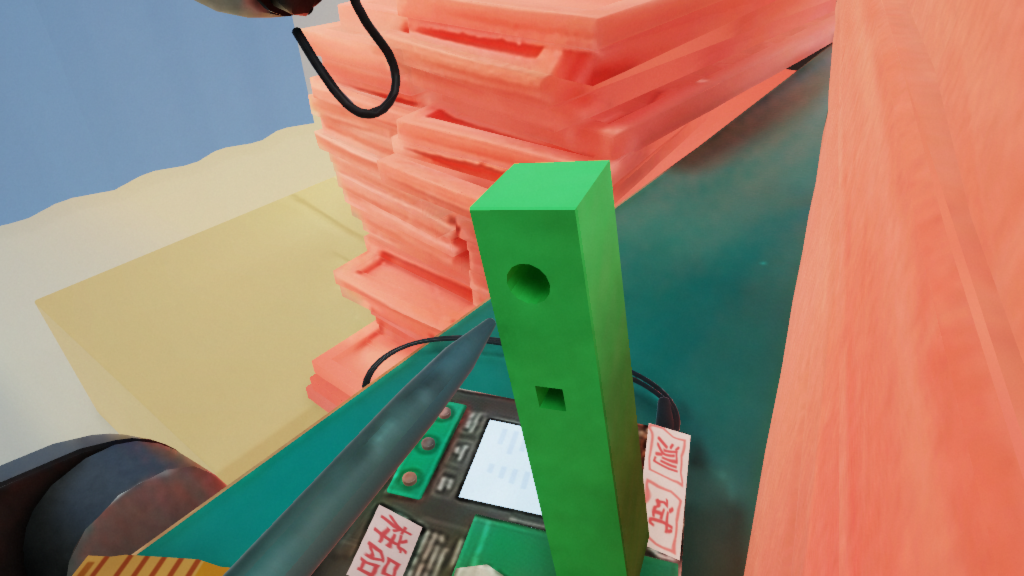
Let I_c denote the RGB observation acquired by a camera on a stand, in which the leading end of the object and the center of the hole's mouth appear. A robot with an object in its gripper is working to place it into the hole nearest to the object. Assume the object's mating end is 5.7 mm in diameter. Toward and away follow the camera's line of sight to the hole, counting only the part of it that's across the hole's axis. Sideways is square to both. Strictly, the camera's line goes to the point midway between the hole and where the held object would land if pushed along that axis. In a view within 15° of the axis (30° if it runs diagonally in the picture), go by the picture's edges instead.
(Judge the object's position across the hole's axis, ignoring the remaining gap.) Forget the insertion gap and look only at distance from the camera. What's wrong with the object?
Too far from the camera.
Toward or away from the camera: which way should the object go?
Toward the camera
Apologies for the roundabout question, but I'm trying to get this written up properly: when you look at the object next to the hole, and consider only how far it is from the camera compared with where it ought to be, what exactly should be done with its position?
Move it closer to the camera
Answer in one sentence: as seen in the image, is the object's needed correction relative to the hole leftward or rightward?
Its needed correction is rightward.
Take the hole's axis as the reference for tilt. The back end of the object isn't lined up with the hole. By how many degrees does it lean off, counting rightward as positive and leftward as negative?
-4°
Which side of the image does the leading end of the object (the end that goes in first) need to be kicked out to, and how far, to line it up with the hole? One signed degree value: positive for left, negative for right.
4°
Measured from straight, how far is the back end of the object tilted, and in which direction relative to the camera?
5°, toward the camera
